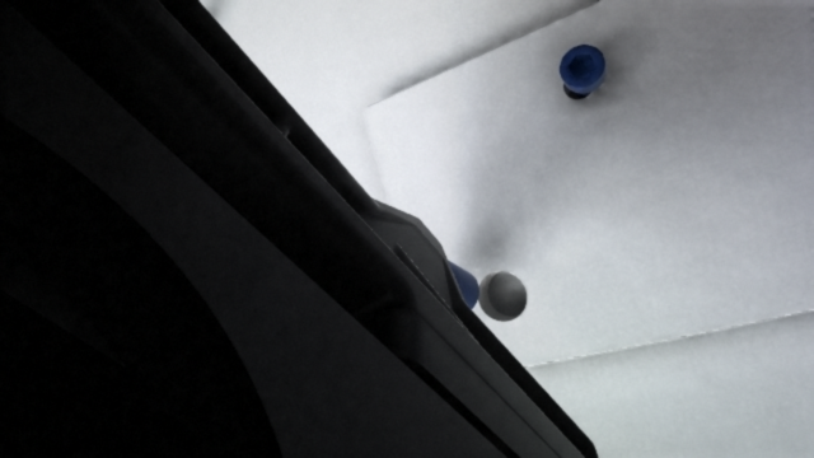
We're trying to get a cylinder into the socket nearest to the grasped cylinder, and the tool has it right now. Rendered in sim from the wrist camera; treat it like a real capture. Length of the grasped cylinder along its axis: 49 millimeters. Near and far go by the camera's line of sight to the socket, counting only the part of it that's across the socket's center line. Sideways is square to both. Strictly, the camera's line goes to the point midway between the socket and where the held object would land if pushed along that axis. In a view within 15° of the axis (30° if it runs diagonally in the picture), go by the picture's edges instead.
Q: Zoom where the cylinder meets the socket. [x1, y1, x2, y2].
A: [390, 240, 570, 420]
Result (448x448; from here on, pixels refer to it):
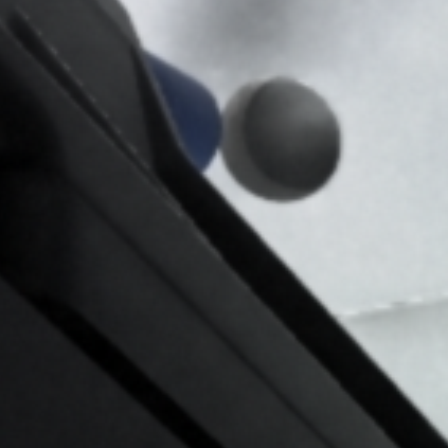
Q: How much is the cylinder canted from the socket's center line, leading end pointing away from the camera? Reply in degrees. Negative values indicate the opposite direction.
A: -2
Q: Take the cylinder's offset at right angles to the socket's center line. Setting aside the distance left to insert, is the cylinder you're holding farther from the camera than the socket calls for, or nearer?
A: Farther
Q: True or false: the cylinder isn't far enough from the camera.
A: False
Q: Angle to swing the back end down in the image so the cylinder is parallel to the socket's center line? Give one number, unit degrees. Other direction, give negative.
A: 20
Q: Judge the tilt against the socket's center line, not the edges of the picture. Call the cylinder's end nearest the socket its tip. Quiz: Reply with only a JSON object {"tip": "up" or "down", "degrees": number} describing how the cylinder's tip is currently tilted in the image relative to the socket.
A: {"tip": "down", "degrees": 20}
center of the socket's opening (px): (278, 138)
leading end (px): (165, 132)
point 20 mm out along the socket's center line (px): (241, 156)
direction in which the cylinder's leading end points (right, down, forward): [0.52, 0.32, 0.79]
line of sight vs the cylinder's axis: 29°
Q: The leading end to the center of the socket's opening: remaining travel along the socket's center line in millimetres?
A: Can't tell exactly from nearly end-on: probably 11 to 29 mm. A side view would help.
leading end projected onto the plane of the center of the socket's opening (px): (198, 121)
